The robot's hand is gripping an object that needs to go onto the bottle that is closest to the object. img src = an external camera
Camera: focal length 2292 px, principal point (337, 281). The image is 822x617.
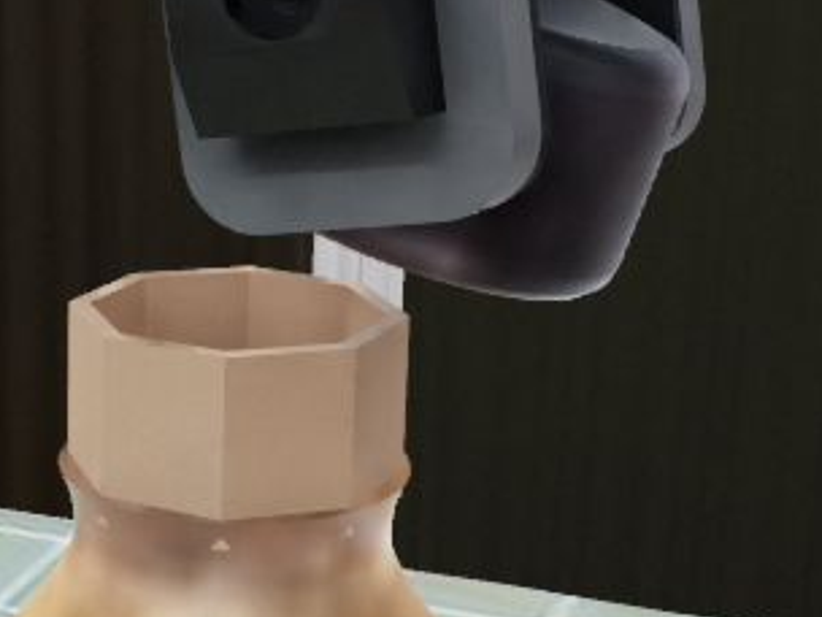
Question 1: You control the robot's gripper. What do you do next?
Tilt the object's rear end 16° left, pivoting on its lower end. Move the object 11.7 mm left and 5.0 mm away from the camera. Then guide it straight on.
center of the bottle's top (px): (238, 307)
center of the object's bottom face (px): (406, 218)
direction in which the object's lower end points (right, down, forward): [-0.32, 0.91, 0.28]
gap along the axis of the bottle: 8.4 mm
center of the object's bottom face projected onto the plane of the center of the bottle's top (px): (400, 334)
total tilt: 16°
